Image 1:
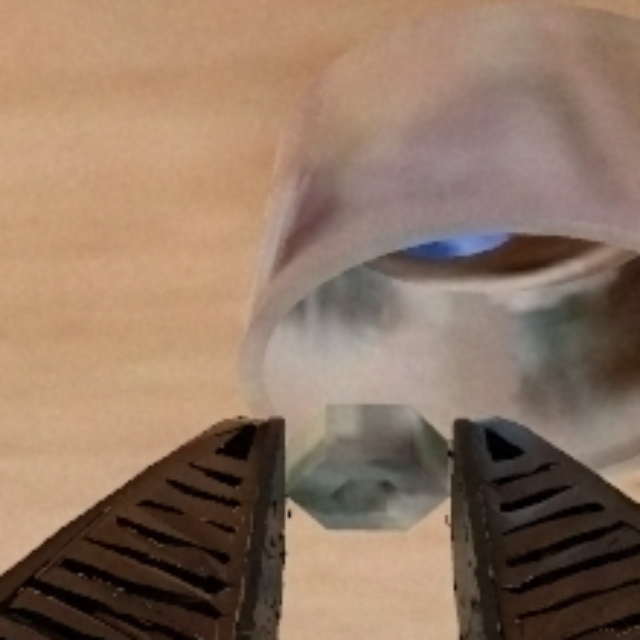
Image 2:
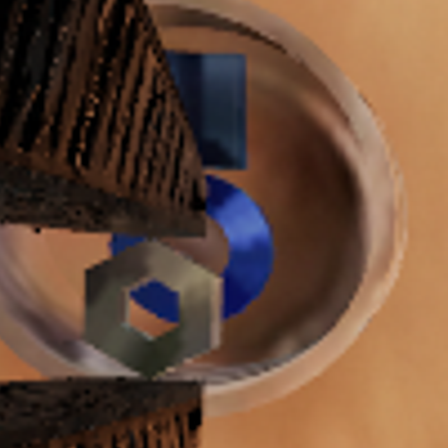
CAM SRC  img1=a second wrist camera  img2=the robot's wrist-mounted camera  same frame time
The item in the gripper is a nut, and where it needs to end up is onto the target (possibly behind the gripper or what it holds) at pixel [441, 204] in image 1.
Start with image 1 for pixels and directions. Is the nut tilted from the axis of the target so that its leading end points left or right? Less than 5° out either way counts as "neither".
neither
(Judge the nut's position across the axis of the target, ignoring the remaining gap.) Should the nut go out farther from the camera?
No
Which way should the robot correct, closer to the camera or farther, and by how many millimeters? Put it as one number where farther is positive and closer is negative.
-1 mm
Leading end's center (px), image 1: [367, 441]
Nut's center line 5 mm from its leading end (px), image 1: [367, 495]
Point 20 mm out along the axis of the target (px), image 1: [444, 405]
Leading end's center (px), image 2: [158, 308]
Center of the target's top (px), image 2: [190, 248]
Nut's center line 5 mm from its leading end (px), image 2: [148, 308]
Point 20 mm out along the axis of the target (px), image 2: [156, 243]
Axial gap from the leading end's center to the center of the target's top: 23 mm
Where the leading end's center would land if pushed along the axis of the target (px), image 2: [196, 307]
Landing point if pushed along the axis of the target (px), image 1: [369, 209]
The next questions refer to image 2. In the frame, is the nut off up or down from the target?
down
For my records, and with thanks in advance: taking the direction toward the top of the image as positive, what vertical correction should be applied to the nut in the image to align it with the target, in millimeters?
+6 mm
